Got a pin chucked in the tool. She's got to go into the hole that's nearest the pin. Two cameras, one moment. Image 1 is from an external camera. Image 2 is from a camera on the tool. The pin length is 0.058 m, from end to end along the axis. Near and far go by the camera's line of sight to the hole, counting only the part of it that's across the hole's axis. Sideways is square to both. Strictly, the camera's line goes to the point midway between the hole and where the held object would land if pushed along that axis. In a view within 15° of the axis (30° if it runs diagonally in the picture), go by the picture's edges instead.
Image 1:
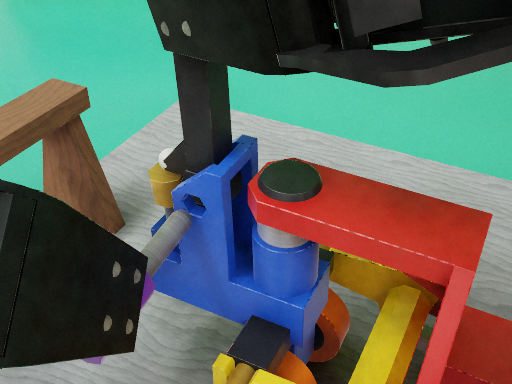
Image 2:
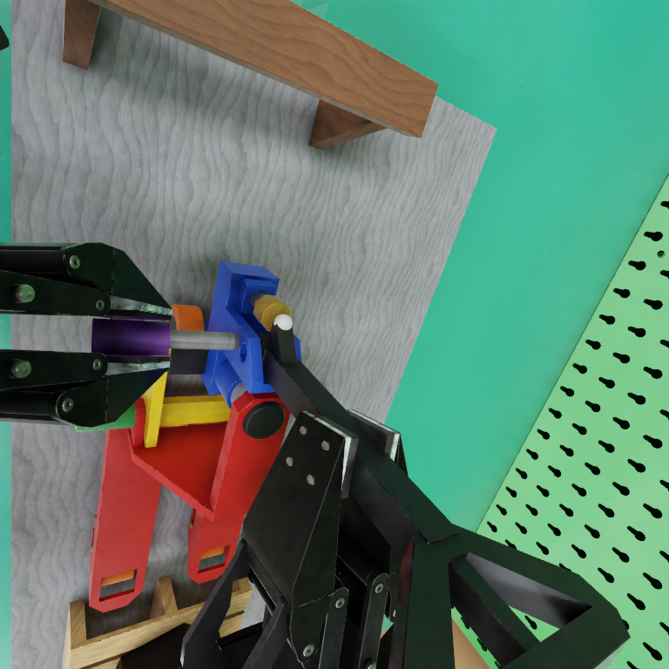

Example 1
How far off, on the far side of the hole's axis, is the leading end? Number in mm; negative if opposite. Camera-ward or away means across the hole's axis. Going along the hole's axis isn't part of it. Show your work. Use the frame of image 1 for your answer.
Image 1: leading end at [184, 215], hole at [193, 205]
Image 2: leading end at [238, 341], hole at [242, 352]
Let g be the gap along the axis, d the offset away from image 1's camera, and s the offset to the right in image 1
s ≈ 0.1 mm
In image 1 it looks 4.7 mm out along the axis: 0.78 g + 0.63 d = 4.7
In image 2 it looks -5.1 mm across the axis (down is positive): -0.89 d + 0.45 s = -5.1
Solving: g = 1.4 mm, d = 5.8 mm
=> 5.8

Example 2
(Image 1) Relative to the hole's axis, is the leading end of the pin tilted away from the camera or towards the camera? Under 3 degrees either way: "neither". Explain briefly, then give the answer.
Leading end at [184, 215]
20 mm back along its center line: [153, 255]
If it were straight, that would be at [151, 251]
The difference has a component of 1.0 px away from the camera
At about 1.68 px/mm, that's 1.0 / 1.68 = 0.6 mm
Its tail end leans asin(0.6 / 20) = 2° that way, so its leading end points towards the camera
=> neither

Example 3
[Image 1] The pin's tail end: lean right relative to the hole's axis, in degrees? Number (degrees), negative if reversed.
4
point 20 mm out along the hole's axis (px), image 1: [160, 241]
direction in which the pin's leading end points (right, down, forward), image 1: [0.43, -0.61, 0.66]
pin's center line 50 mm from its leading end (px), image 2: [115, 337]
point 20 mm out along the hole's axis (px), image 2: [198, 351]
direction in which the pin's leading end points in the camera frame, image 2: [0.87, 0.04, 0.49]
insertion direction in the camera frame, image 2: [0.83, 0.05, 0.55]
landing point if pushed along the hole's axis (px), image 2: [241, 341]
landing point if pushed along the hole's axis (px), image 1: [187, 213]
